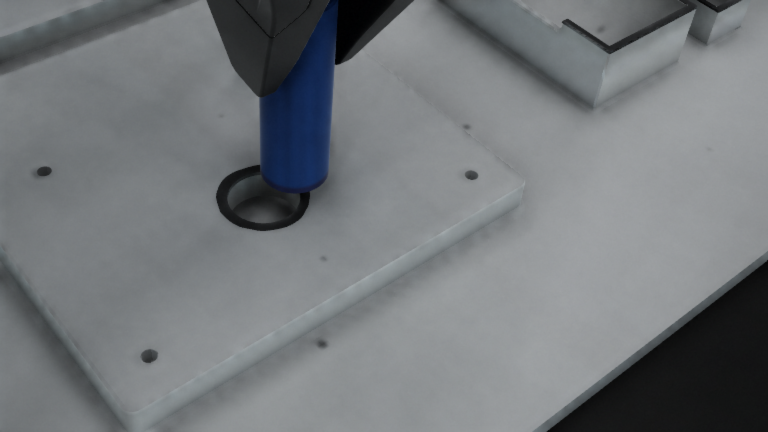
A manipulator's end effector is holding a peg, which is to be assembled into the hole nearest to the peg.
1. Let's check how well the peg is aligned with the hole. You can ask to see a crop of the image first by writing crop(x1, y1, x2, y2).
crop(190, 30, 440, 280)
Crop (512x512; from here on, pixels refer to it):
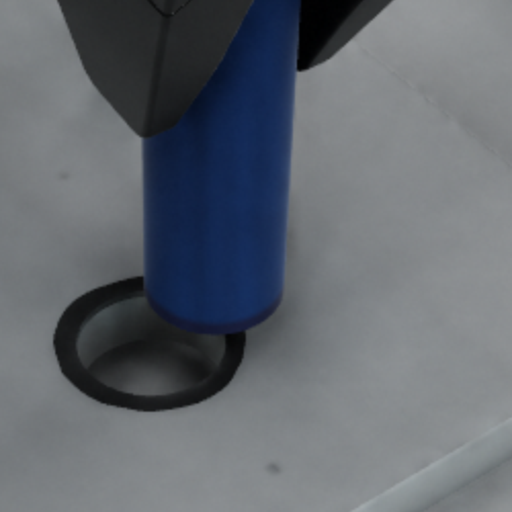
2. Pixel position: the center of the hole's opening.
[151, 341]
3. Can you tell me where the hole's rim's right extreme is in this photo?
[226, 341]
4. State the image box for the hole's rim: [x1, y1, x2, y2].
[77, 290, 225, 395]
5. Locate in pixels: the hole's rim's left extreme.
[76, 342]
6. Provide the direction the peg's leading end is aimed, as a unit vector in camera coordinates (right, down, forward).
[-0.08, 0.68, 0.72]
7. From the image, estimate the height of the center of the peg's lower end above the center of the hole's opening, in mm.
5.3 mm
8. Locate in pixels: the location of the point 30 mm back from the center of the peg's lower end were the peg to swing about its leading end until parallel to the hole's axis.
[215, 79]
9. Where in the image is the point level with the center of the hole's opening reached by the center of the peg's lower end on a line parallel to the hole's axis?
[214, 321]
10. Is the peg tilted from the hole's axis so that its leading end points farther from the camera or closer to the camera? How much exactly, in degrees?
farther, 1°
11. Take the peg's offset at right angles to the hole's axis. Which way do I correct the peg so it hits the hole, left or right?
left
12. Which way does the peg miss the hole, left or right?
right
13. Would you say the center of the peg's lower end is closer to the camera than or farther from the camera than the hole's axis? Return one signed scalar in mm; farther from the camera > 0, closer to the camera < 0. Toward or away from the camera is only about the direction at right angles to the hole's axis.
3.3
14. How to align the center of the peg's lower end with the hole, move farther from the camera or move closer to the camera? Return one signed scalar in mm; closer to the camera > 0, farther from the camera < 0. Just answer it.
3.3
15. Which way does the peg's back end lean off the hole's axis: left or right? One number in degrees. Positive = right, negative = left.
0
